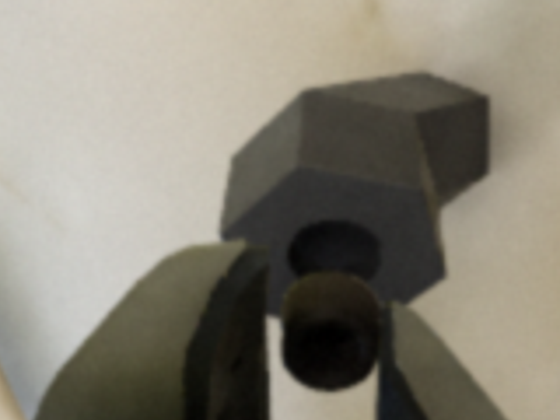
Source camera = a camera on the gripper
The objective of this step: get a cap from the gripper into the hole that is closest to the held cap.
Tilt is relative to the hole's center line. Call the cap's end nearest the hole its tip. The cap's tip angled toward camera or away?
away

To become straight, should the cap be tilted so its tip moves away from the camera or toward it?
It should be tilted so its tip moves toward the camera.

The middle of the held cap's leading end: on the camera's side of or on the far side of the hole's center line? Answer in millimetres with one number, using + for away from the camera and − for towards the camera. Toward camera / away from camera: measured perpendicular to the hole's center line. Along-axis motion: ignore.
-3.4

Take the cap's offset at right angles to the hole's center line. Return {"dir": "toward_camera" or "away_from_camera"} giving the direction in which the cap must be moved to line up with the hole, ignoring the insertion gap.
{"dir": "away_from_camera"}

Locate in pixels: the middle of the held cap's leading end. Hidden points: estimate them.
(330, 314)

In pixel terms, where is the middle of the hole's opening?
(334, 256)

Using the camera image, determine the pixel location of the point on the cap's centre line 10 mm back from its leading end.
(329, 349)

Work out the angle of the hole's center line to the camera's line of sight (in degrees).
41

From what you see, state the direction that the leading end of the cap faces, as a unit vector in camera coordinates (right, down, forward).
[0.03, -0.63, 0.78]

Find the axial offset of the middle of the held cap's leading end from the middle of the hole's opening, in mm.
17.9

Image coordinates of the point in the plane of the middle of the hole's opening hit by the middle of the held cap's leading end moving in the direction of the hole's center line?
(332, 242)

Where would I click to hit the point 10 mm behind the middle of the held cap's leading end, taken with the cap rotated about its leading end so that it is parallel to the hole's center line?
(329, 360)
